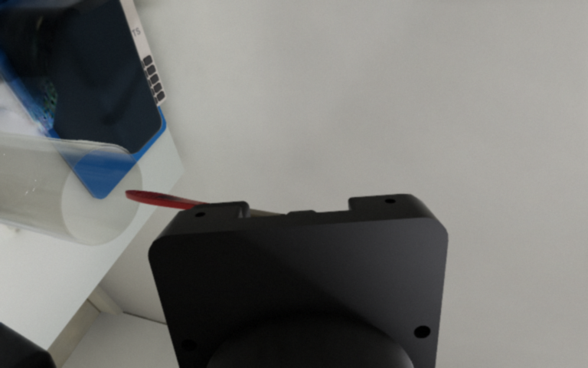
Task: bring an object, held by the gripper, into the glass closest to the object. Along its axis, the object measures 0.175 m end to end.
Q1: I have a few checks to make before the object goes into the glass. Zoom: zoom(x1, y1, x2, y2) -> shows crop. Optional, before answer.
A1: zoom(0, 80, 210, 290)
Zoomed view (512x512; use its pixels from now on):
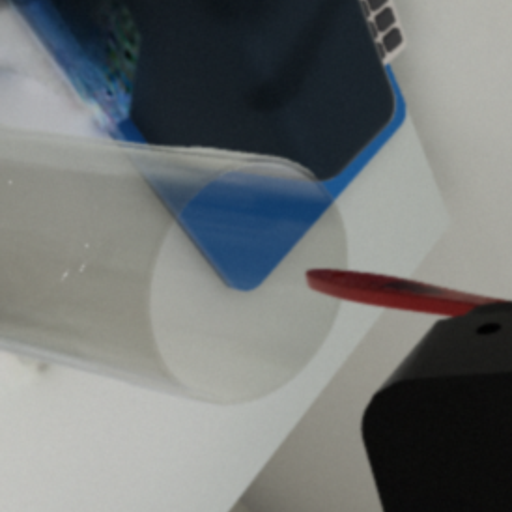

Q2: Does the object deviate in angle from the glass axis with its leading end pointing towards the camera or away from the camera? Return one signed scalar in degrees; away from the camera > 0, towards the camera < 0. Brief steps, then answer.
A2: If it were straight, the object would be seen about 50° from end-on
It's seen about 36° from end-on
Its rear end leans 50 - 36 = 14° towards the camera, so its leading end points away from the camera
=> 14

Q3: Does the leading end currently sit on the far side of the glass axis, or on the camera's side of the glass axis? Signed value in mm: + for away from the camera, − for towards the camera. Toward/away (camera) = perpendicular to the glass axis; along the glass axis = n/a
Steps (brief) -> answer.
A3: Leading end at (308, 277), glass at (262, 281)
Gap along the axis ≈ 27.7 mm
Pushed straight in, it lands at (235, 263)
Its miss has a component of 30.8 px towards the camera
Scale that way ≈ 2.43 px/mm
Offset = 30.8 / 2.43 = 12.7 mm
=> -12.7

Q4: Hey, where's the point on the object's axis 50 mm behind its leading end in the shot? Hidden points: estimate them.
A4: (424, 298)

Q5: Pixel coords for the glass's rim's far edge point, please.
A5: (340, 295)

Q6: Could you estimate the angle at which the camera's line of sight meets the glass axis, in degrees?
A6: 48°

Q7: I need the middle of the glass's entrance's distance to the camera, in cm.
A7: 30.1 cm

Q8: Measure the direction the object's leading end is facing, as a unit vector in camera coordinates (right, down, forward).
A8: [-0.88, -0.10, 0.46]

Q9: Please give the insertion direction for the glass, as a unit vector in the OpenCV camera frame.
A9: [-0.96, -0.15, 0.22]

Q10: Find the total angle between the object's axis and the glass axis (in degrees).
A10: 14°
